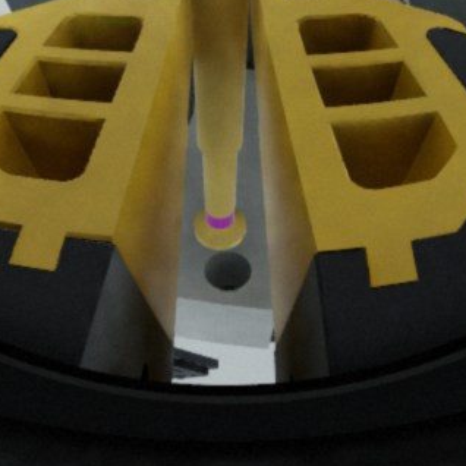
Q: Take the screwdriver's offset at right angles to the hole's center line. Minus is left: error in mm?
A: -1.9 mm

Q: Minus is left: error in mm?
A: -1.9 mm

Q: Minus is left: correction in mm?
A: 1.9 mm
